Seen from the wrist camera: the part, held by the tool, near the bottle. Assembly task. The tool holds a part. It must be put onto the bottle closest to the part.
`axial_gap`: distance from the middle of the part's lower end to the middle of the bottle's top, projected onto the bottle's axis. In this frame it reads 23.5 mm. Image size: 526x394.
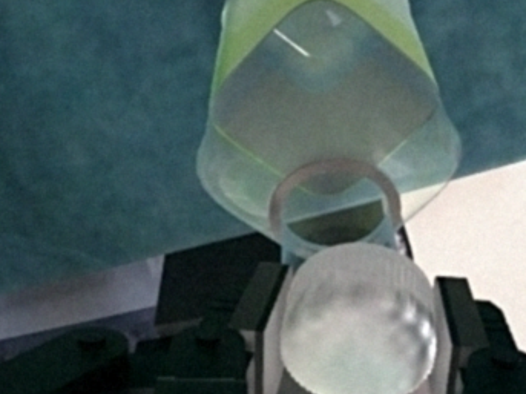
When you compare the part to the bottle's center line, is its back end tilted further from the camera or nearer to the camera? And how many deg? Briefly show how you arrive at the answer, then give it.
Leading end at (361, 301)
10 mm back along its center line: (358, 331)
If it were straight, that would be at (366, 335)
The difference has a component of 4.1 px nearer to the camera
At about 3.09 px/mm, that's 4.1 / 3.09 = 1.3 mm
Its back end leans asin(1.3 / 10) = 7° that way, so its leading end points further from the camera
Answer: Nearer, 7°
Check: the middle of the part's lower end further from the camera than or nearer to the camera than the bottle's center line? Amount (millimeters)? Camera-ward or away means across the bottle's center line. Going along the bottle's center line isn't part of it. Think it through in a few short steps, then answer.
Leading end at (361, 301), bottle at (335, 215)
Gap along the axis ≈ 23.5 mm
Pushed straight on, it lands at (352, 232)
Its miss has a component of 18.8 px further from the camera
Scale that way ≈ 3.15 px/mm
Offset = 18.8 / 3.15 = 6.0 mm
Answer: Further, 6.0 mm
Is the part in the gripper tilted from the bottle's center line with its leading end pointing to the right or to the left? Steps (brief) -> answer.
Leading end at (361, 301)
10 mm back along its center line: (358, 331)
If it were straight, that would be at (366, 335)
The difference has a component of 6.6 px to the left
At about 4.78 px/mm, that's 6.6 / 4.78 = 1.4 mm
Its back end leans asin(1.4 / 10) = 8° that way, so its leading end points to the right
Answer: Right
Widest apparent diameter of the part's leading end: 145 px
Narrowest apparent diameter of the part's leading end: 111 px
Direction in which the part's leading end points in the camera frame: [0.02, -0.45, 0.89]
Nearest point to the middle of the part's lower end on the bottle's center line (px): (342, 284)
